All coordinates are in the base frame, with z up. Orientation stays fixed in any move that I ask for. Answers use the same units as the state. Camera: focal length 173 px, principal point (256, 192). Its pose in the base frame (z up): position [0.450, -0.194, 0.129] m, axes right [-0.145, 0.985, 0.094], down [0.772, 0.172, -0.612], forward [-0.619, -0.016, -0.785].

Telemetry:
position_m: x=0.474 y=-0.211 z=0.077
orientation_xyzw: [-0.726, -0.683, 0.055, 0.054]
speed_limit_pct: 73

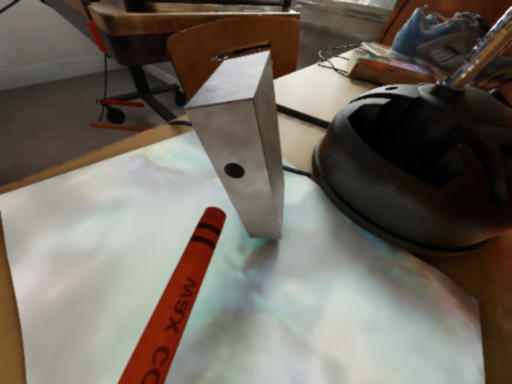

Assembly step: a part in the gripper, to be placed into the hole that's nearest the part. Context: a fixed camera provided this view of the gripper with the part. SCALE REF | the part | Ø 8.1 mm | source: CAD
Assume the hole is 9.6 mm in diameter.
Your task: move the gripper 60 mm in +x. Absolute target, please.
x=0.534 y=-0.211 z=0.077
